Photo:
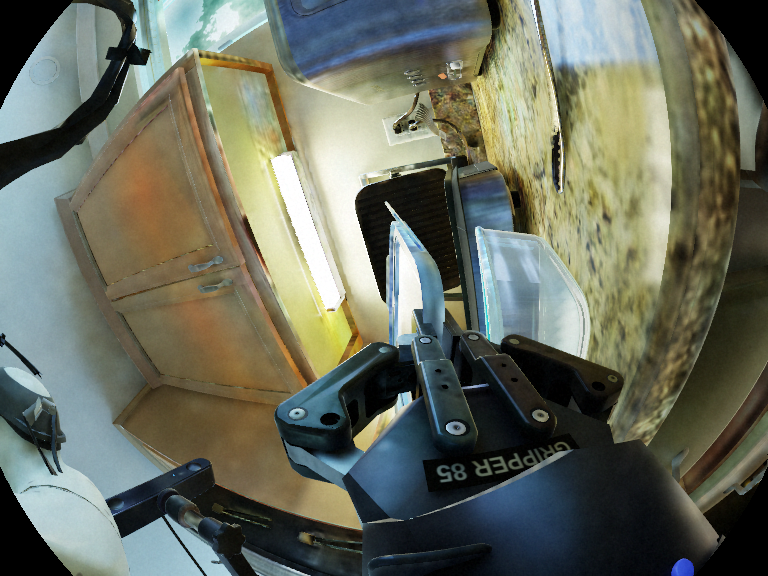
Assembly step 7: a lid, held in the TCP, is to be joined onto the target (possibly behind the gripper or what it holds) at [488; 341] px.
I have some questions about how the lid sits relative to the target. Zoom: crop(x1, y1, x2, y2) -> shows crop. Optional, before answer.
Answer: crop(210, 90, 650, 530)
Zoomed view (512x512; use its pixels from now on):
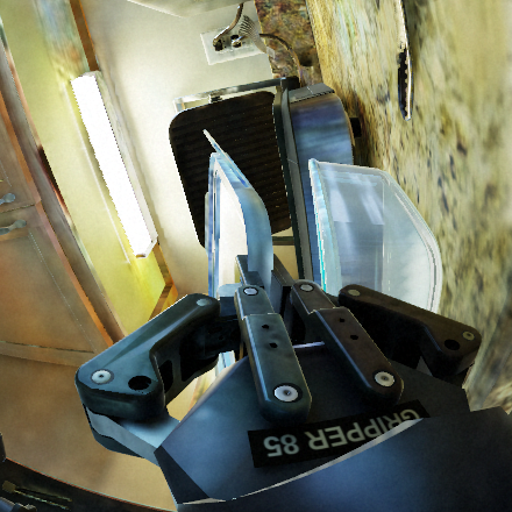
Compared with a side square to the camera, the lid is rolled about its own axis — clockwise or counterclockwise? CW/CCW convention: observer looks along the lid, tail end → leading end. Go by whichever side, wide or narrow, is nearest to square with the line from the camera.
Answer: Clockwise
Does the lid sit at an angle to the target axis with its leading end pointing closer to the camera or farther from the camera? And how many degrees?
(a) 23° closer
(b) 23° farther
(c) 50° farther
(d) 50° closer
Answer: b
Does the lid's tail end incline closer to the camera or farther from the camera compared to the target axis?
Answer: Closer
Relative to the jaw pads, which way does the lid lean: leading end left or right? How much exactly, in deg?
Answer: 88° right
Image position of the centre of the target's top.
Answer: (323, 292)
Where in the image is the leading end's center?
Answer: (235, 282)
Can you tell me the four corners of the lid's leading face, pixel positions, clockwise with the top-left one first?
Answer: (222, 146), (279, 223), (247, 445), (218, 304)
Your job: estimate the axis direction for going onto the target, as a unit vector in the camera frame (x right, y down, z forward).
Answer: [0.94, -0.11, -0.32]
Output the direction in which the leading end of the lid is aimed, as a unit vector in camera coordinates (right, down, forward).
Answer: [1.00, -0.03, 0.07]
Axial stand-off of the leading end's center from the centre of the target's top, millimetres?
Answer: 63.6 mm
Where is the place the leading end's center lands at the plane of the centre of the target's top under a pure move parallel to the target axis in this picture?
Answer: (322, 274)
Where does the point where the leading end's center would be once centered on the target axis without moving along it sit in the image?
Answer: (238, 299)
